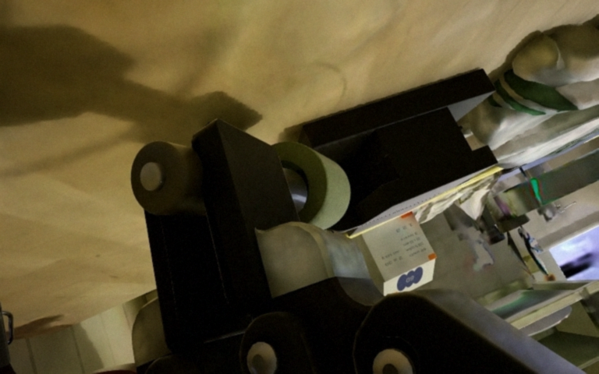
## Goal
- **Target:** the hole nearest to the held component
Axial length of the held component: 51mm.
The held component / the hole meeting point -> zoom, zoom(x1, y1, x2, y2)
zoom(170, 100, 370, 300)
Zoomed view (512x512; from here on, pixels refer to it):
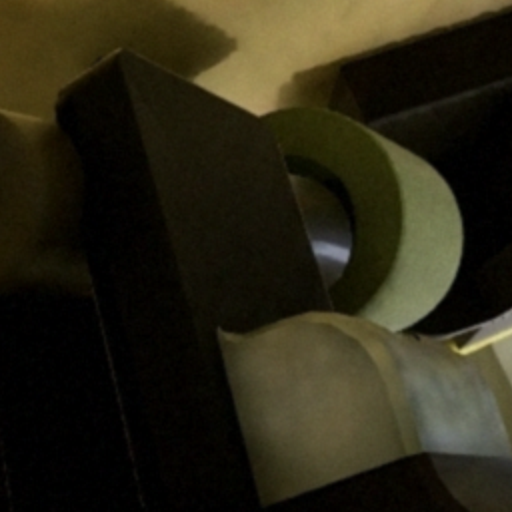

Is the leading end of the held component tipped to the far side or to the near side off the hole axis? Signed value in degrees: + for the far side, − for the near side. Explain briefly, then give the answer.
Leading end at [301, 237]
30 mm back along its center line: [144, 224]
If it were straight, that would be at [168, 208]
The difference has a component of 20.5 px to the far side
At about 9.88 px/mm, that's 20.5 / 9.88 = 2.1 mm
Its rear end leans asin(2.1 / 30) = 4° that way, so its leading end points to the near side
Final answer: -4

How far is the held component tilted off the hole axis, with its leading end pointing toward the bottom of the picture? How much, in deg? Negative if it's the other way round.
-3

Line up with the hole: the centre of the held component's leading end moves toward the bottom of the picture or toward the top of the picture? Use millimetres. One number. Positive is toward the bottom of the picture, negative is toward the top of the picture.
-1.7

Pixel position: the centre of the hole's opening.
[292, 220]

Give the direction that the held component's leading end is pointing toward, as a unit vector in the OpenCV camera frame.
[0.43, 0.05, 0.90]

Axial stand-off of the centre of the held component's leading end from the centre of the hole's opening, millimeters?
4.1 mm

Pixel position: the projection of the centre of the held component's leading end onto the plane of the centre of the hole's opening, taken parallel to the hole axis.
[314, 240]

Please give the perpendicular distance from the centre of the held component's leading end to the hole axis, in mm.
3.7
